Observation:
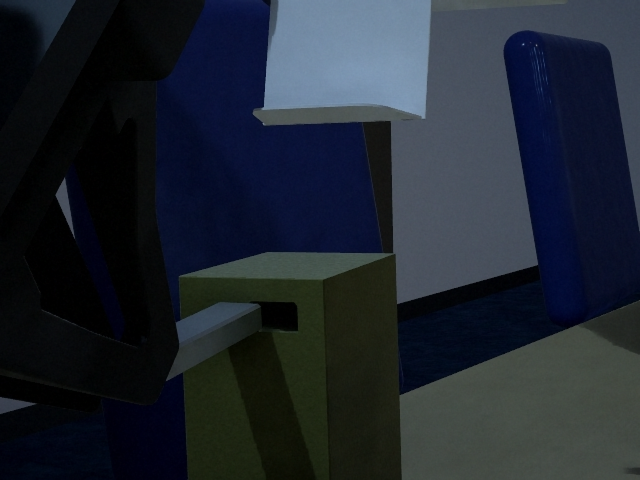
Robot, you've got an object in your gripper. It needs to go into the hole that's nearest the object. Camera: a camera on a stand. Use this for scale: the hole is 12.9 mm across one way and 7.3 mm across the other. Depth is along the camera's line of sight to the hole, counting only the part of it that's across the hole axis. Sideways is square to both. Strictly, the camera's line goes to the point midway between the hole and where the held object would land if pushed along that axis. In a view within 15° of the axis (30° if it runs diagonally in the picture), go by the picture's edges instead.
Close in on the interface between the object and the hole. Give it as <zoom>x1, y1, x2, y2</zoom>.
<zoom>100, 240, 320, 460</zoom>
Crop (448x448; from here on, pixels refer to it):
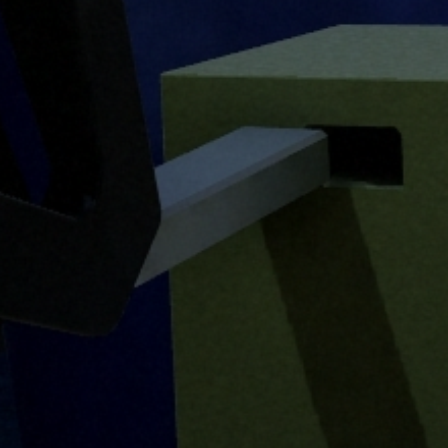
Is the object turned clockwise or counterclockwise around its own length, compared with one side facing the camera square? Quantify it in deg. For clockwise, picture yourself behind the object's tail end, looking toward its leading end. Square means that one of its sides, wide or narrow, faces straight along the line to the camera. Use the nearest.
Clockwise, 26 deg
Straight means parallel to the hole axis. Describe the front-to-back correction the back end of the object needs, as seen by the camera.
Leaning toward the camera
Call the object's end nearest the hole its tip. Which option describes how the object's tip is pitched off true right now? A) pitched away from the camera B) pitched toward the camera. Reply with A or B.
B
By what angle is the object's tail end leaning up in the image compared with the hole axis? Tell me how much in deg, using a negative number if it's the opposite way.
-3
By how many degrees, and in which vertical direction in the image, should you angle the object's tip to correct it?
3° down
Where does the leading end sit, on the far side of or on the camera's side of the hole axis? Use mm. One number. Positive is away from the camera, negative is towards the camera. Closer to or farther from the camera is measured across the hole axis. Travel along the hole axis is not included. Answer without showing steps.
7.6
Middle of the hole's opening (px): (351, 156)
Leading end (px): (284, 153)
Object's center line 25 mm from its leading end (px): (181, 204)
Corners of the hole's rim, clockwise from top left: (300, 124), (401, 127), (403, 189), (302, 185)
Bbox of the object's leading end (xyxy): [238, 126, 330, 180]
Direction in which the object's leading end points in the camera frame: [0.38, -0.16, 0.91]
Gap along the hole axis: 1.0 mm
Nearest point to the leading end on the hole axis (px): (348, 158)
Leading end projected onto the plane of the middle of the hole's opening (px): (287, 151)
